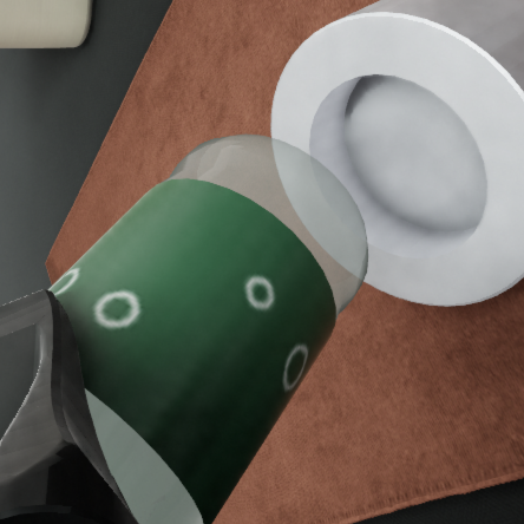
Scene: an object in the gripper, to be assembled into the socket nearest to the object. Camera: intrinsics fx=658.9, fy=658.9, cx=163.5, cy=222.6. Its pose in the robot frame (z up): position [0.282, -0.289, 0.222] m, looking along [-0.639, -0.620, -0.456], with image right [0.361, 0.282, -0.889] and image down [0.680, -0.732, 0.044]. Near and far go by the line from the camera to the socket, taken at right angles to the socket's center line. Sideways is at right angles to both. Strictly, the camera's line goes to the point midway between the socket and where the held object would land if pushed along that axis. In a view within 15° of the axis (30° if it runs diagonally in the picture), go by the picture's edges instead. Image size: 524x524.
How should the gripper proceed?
Swing the object's tail end 14 degrees toward the top of the picture, pivoting on its leading end. Move the object 8.0 mm toward the bottom of the picture and 7.0 mm nearer to the camera. Then push it straight in.
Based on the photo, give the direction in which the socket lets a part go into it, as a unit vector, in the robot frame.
[-0.35, 0.22, -0.91]
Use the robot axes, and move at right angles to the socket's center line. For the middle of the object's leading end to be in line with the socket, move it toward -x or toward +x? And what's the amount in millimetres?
+x, 9.7 mm
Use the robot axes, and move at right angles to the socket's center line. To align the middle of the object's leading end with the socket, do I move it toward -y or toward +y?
+y
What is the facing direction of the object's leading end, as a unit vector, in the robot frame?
[-0.55, 0.28, -0.79]
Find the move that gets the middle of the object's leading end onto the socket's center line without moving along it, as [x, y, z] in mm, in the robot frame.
[9.7, 3.3, -2.9]
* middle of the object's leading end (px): (276, 214)
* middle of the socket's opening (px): (388, 170)
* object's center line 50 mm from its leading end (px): (179, 334)
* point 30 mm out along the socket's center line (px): (330, 211)
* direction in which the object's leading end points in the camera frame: [0.58, -0.61, 0.53]
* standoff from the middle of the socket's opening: 41.6 mm
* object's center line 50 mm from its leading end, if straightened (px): (147, 299)
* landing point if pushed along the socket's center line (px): (360, 159)
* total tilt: 14 degrees
